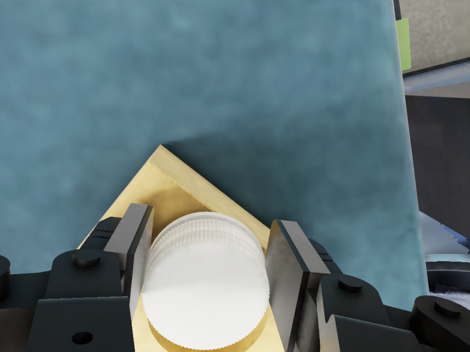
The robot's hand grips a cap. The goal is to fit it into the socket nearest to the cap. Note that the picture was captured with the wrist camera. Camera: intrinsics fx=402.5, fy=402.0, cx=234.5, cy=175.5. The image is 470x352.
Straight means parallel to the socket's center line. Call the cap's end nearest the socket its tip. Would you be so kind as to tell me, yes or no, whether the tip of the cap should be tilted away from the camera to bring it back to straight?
Yes

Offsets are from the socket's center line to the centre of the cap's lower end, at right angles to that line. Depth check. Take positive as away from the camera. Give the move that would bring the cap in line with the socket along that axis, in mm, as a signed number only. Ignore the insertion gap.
+17.5

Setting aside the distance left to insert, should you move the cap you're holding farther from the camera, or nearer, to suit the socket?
Farther

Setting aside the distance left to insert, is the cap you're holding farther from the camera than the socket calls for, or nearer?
Nearer
